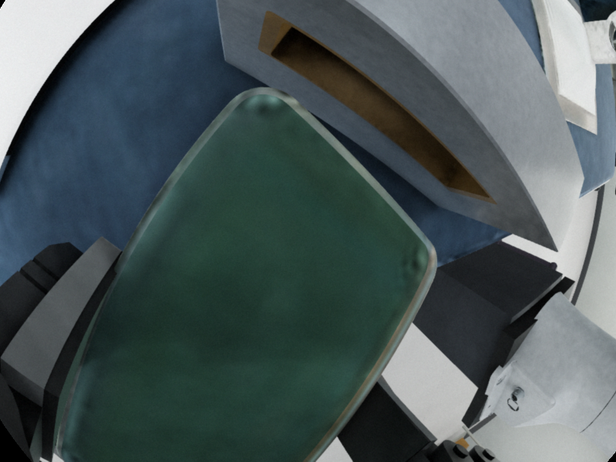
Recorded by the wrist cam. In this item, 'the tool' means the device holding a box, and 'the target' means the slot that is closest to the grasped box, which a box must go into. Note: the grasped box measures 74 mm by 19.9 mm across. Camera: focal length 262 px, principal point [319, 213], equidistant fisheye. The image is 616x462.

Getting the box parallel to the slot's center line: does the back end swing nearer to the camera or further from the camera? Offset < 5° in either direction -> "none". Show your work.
If it were straight, the box would be seen about 85° from end-on
It's seen about 66° from end-on
Its back end leans 85 - 66 = 19° nearer to the camera, so its leading end points further from the camera
Answer: Further

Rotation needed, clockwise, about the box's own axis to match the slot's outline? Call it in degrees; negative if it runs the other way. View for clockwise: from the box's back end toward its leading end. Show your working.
Across its leading end, its midline runs from [263, 98] to [415, 246]
Matched to the slot, that would run from [258, 103] to [423, 247]
So it's rolled about 6° clockwise
Answer: -6
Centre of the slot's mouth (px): [393, 123]
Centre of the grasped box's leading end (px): [356, 185]
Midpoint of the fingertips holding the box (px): [244, 351]
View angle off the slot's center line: 69°
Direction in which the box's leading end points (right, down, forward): [0.51, -0.82, 0.24]
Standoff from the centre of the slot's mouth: 20.3 mm
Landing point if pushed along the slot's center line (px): [392, 123]
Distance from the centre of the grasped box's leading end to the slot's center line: 0.4 mm
